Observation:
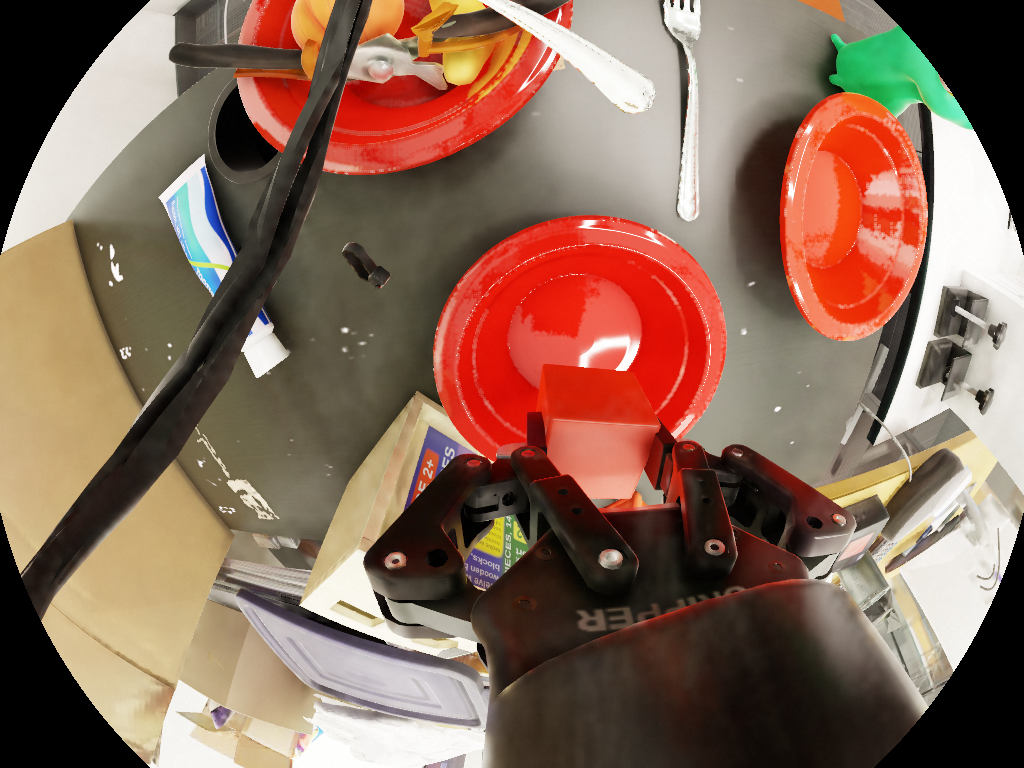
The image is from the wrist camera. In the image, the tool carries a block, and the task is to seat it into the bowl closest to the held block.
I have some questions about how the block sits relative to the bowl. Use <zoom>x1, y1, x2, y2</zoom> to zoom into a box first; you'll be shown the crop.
<zoom>340, 110, 770, 540</zoom>
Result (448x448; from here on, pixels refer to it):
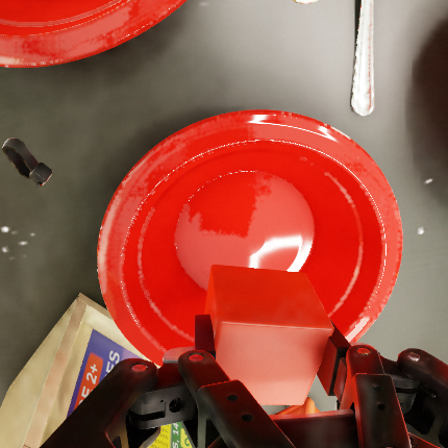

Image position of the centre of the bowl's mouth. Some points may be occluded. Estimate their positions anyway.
(259, 278)

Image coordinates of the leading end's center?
(251, 307)

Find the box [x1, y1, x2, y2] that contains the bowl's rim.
[123, 142, 383, 374]

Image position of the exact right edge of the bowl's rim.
(383, 241)

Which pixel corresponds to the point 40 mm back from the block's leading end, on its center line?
(264, 360)

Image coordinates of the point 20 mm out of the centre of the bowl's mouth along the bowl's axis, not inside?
(266, 299)

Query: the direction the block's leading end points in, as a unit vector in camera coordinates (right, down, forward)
[0.01, -0.51, 0.86]

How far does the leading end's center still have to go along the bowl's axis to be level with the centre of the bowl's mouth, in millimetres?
20.3 mm

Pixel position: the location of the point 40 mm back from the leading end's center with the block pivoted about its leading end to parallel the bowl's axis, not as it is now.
(264, 362)

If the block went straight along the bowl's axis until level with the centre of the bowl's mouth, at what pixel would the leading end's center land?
(245, 285)

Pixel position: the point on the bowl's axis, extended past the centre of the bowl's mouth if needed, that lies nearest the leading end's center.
(266, 300)

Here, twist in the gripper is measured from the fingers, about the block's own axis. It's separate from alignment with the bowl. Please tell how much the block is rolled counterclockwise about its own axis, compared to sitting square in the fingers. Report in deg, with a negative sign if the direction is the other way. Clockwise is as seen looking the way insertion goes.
-6

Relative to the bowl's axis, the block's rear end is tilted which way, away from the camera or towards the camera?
towards

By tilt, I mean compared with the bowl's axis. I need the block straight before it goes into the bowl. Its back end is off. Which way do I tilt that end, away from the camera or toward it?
Away from the camera.

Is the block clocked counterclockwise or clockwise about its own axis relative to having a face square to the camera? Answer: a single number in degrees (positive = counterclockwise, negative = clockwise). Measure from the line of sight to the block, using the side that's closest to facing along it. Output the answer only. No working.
-23

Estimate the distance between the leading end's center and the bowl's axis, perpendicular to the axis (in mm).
8.2 mm
